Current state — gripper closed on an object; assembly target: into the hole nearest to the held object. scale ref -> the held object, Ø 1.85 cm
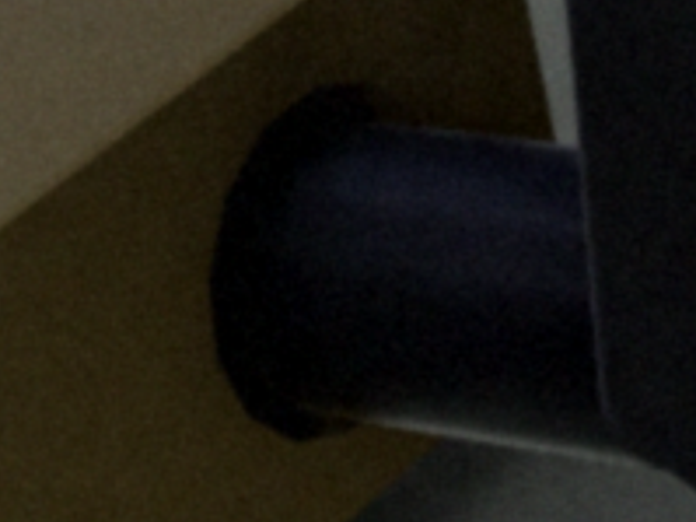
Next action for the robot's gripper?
It's lined up and straight, so guide it straight in.
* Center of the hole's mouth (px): (333, 264)
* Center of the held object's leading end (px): (335, 268)
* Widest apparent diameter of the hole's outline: 360 px
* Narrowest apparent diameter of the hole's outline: 229 px
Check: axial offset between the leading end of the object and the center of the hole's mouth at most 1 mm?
Yes
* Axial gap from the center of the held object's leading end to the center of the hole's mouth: 0.3 mm
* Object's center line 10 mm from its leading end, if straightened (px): (465, 284)
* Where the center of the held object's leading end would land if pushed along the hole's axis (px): (330, 267)
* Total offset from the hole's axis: 0.3 mm
